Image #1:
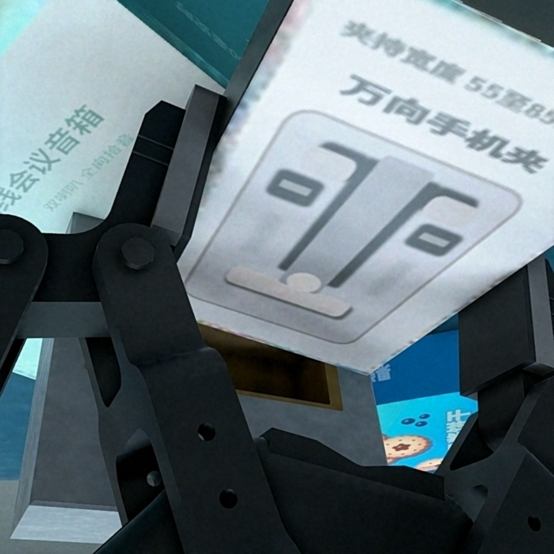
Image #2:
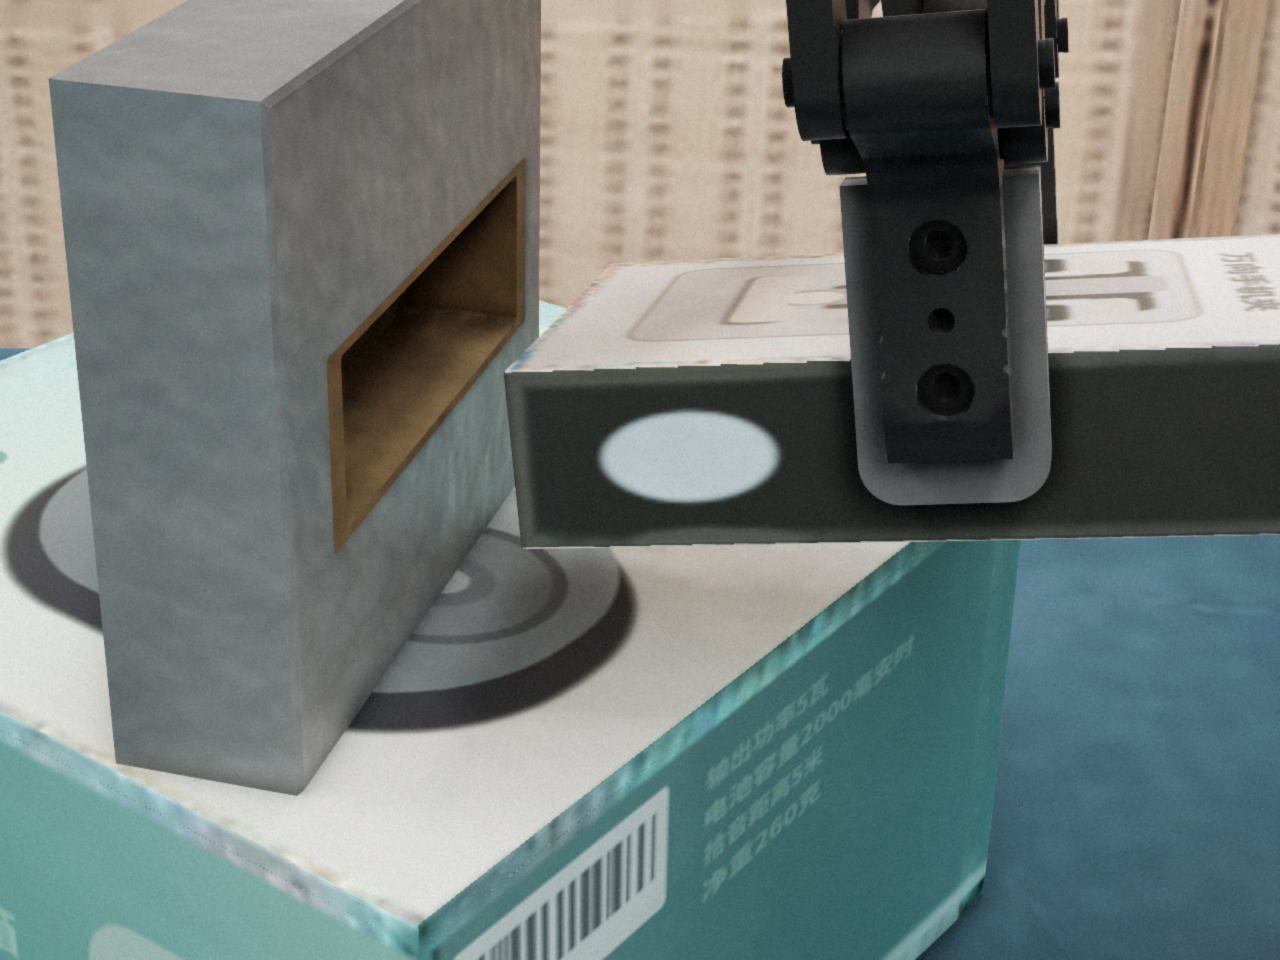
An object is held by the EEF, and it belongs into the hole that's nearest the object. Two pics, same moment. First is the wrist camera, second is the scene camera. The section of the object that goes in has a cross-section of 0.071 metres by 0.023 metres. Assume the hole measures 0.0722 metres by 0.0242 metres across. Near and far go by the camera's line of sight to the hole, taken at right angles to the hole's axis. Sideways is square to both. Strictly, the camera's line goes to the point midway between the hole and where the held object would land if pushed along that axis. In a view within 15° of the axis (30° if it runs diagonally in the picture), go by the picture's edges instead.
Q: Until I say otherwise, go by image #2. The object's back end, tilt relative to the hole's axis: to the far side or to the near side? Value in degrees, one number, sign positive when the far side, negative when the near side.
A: 2

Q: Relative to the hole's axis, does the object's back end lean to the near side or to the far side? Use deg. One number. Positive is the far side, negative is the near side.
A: 2

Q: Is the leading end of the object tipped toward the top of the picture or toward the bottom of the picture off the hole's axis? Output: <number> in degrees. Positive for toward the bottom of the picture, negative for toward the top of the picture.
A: 10

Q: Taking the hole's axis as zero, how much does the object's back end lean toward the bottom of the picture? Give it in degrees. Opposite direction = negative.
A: -10

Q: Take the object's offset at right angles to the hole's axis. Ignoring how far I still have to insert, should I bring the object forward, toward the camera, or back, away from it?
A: I should bring it back.

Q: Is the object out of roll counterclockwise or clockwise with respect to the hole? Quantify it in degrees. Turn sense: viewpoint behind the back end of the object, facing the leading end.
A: Clockwise, 10°
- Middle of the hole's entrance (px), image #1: [223, 351]
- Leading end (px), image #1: [261, 306]
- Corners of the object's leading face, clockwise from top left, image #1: [153, 235], [372, 309], [368, 376], [132, 303]
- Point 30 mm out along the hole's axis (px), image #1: [267, 297]
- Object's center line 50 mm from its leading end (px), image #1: [339, 209]
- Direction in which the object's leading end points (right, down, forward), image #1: [-0.37, 0.48, 0.80]
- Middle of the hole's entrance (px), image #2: [439, 337]
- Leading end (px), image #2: [569, 392]
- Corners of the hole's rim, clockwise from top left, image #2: [516, 174], [516, 321], [347, 529], [340, 356]
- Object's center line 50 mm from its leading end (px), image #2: [934, 378]
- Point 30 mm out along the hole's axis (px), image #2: [645, 363]
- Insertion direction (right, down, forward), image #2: [-0.97, -0.14, 0.21]
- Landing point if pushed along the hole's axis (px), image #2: [431, 373]
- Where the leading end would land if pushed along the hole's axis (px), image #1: [233, 342]
